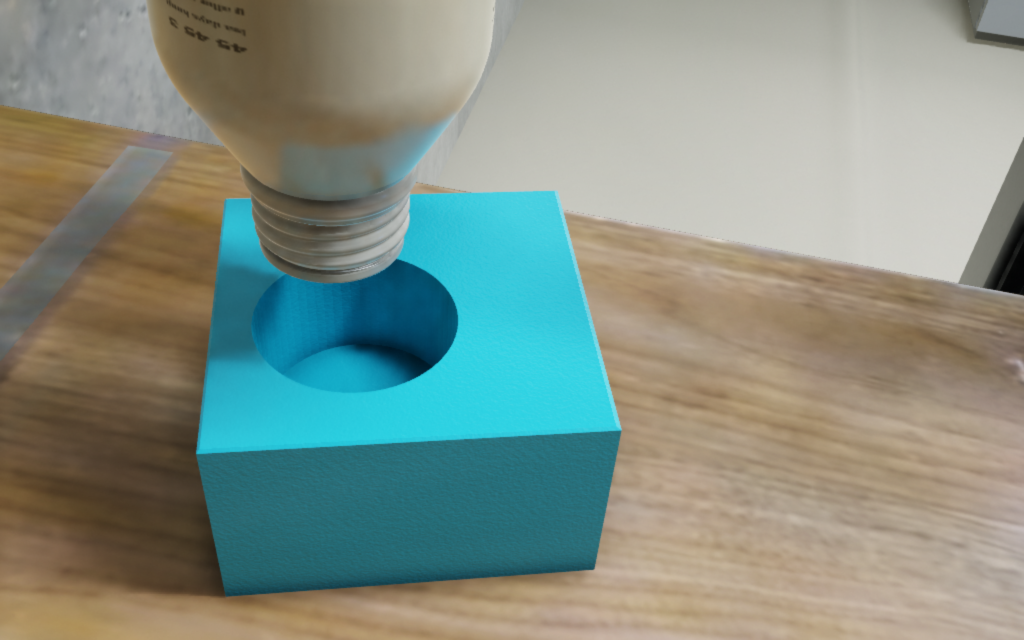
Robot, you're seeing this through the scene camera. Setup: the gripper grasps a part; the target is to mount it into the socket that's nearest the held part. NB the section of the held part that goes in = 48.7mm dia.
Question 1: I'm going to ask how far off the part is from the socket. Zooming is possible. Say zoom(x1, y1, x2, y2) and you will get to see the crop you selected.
zoom(50, 0, 600, 550)
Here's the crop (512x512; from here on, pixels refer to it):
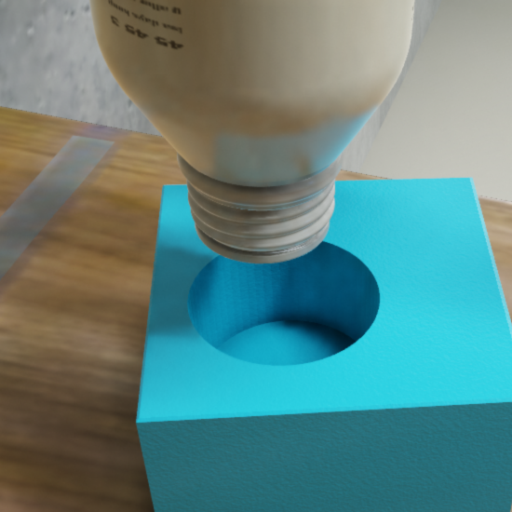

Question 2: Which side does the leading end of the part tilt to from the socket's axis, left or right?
left

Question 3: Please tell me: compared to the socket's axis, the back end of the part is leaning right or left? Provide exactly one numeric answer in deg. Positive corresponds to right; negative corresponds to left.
2

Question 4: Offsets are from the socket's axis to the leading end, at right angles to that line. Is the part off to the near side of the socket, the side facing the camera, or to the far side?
near

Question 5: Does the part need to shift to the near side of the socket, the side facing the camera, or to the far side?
far

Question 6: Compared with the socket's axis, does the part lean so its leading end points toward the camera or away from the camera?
toward

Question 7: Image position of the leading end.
[262, 223]

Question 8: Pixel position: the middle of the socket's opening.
[284, 296]

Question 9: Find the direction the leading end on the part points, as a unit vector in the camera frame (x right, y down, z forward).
[-0.08, 0.76, 0.65]

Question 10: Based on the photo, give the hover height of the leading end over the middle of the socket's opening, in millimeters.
26.0

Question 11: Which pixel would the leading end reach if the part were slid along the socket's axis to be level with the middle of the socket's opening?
[267, 300]

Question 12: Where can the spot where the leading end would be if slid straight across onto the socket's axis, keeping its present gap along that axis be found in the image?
[281, 220]
